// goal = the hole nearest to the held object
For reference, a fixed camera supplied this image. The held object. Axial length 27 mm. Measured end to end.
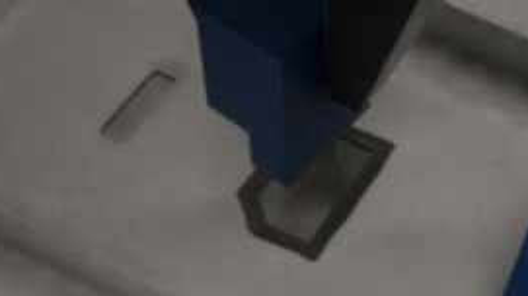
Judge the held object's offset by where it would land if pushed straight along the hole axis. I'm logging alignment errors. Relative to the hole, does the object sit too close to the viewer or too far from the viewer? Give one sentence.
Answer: It sits too close to the viewer.

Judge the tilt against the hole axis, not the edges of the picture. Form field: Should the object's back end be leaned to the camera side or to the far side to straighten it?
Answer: The back end should be leaned 3° to the far side.

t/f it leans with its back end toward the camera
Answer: true
